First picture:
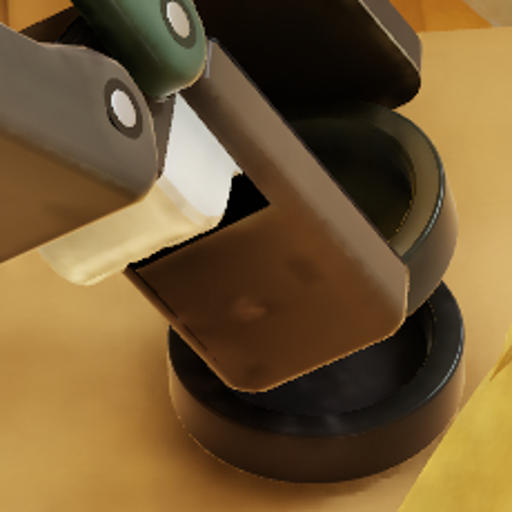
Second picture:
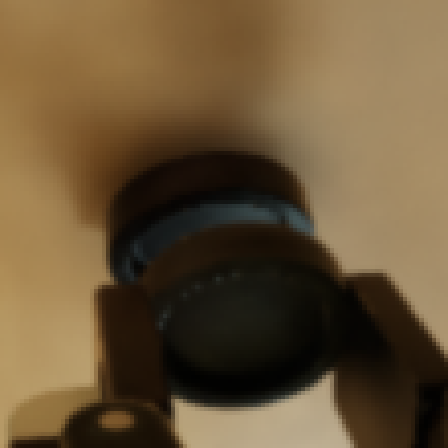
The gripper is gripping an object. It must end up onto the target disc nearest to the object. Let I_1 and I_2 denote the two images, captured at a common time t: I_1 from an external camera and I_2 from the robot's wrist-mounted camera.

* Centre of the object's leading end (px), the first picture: (312, 251)
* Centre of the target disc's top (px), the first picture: (316, 330)
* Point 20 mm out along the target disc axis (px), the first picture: (313, 189)
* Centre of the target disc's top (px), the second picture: (212, 255)
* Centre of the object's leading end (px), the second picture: (239, 301)
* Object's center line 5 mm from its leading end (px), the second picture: (243, 326)
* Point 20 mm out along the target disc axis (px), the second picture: (232, 371)
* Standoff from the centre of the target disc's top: 8.9 mm
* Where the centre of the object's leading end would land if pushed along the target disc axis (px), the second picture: (229, 252)
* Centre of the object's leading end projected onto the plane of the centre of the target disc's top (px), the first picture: (314, 313)

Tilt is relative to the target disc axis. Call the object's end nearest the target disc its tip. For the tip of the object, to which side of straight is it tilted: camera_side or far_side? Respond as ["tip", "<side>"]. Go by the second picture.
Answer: ["tip", "far_side"]

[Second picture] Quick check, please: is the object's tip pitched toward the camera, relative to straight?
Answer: No
